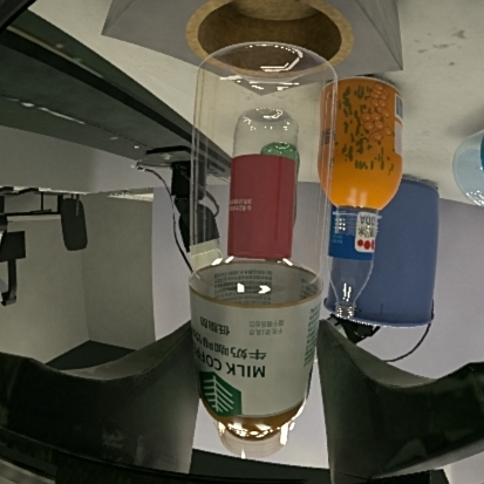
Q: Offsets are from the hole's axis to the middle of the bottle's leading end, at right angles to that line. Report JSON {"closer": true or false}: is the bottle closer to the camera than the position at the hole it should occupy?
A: {"closer": true}
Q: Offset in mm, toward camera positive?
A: 2 mm
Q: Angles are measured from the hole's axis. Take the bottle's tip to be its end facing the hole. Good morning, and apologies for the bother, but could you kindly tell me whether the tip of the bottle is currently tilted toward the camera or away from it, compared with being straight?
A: Toward
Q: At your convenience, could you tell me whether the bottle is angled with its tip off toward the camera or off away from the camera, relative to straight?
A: Toward
